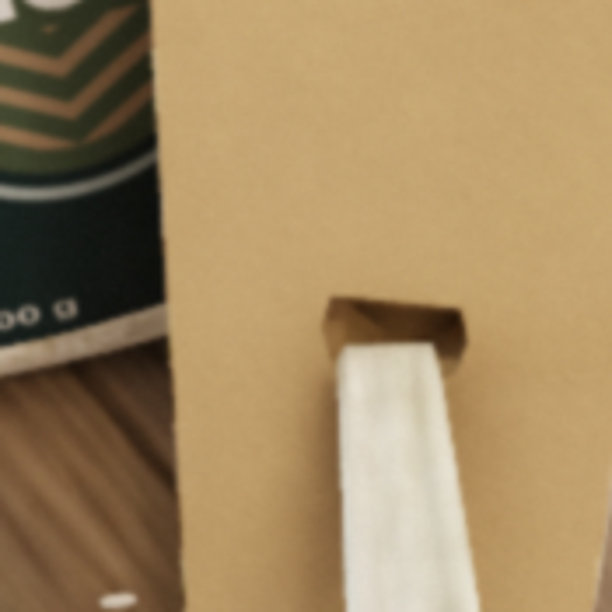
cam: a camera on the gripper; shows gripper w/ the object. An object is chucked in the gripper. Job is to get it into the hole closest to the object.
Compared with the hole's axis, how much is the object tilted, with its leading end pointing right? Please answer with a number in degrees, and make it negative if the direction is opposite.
-15
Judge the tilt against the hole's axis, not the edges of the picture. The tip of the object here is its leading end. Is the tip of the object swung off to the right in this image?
No.
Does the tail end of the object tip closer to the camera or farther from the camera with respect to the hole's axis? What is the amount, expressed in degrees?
1° farther
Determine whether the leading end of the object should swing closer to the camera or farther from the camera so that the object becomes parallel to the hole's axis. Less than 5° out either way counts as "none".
none
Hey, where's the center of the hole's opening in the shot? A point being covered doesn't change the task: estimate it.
[393, 346]
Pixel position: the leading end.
[387, 359]
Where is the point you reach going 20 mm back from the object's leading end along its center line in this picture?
[400, 486]
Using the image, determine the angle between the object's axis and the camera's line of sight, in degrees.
33
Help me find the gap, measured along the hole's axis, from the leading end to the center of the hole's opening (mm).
2.9
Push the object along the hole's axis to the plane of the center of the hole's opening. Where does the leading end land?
[392, 345]
